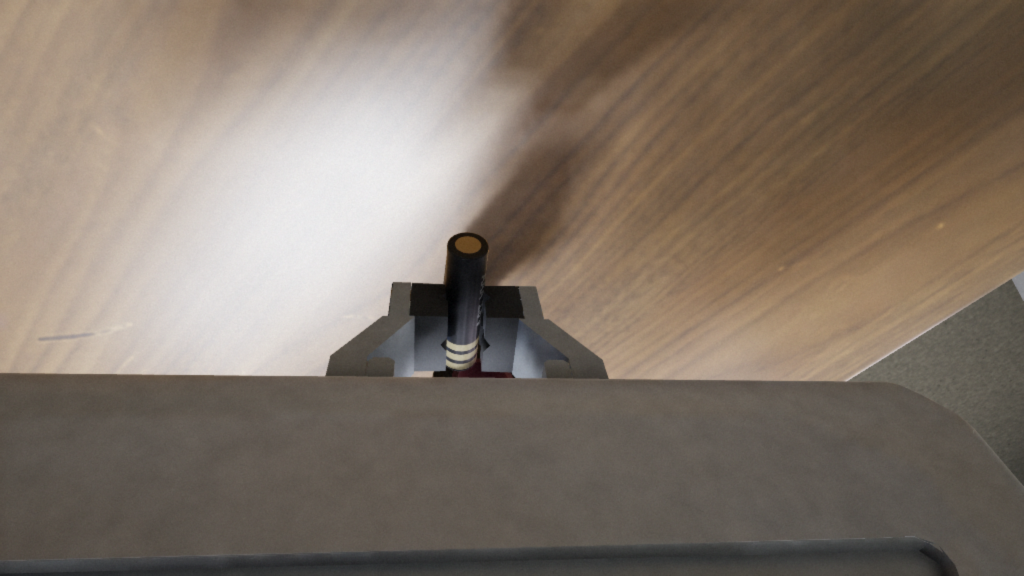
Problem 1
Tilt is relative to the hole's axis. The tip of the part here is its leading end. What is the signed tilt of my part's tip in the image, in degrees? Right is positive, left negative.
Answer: 2°

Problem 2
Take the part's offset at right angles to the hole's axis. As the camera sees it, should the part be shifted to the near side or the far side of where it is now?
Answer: the near side

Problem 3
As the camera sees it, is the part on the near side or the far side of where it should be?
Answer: the far side

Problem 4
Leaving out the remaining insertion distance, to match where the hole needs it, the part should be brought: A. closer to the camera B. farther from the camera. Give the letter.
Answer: A

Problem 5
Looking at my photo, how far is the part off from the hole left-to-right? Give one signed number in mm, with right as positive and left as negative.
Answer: -7.9 mm

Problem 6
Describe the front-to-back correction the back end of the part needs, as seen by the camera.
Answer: Leaning away from the camera

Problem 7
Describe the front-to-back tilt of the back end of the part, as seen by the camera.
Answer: Leaning toward the camera

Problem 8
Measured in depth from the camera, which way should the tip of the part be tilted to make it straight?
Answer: Toward the camera
